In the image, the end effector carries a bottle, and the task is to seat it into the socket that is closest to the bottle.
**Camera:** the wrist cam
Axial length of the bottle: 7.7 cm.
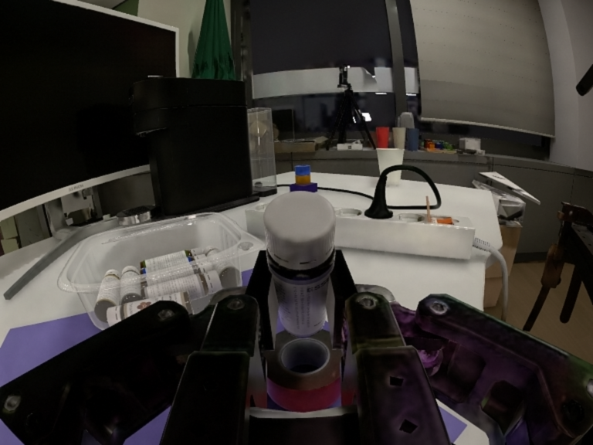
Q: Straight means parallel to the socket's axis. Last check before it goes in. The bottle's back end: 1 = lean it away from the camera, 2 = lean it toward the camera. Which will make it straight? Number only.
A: 1
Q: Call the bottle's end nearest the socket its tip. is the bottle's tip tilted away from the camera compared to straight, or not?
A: yes
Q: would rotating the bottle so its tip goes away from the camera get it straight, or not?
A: no
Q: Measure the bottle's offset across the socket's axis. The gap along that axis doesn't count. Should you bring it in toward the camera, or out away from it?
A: In toward the camera
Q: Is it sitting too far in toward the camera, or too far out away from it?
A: Too far out away from it
